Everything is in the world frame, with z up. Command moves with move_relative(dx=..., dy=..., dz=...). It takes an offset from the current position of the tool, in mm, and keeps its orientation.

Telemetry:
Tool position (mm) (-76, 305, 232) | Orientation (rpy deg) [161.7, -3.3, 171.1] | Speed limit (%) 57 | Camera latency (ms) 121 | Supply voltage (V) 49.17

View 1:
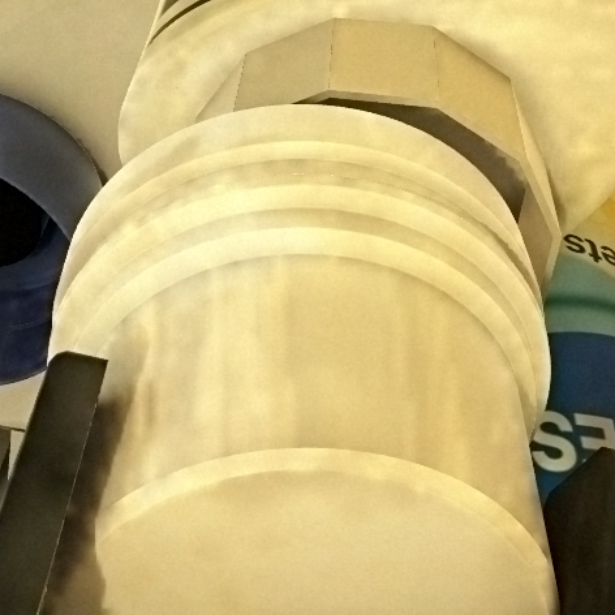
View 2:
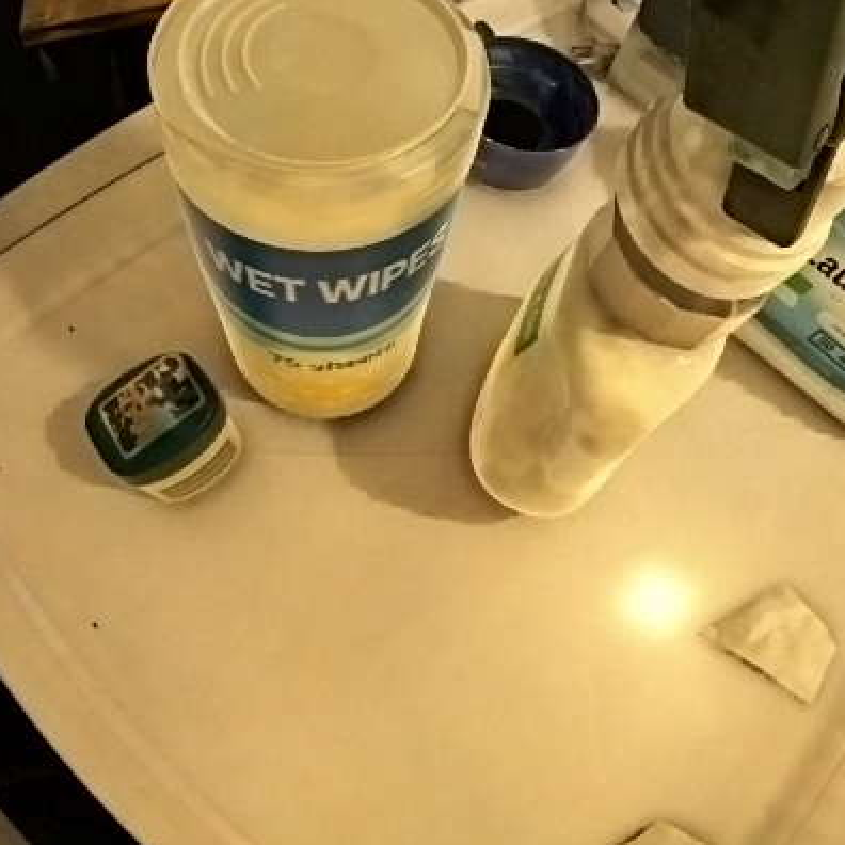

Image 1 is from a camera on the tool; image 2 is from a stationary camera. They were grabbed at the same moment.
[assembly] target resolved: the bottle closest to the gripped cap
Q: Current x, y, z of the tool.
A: (-76, 305, 232)

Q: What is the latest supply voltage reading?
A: 49.17 V

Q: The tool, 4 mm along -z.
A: move_relative(dx=0, dy=0, dz=-4)

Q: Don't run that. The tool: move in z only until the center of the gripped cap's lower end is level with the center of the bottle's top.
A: move_relative(dx=0, dy=0, dz=-7)
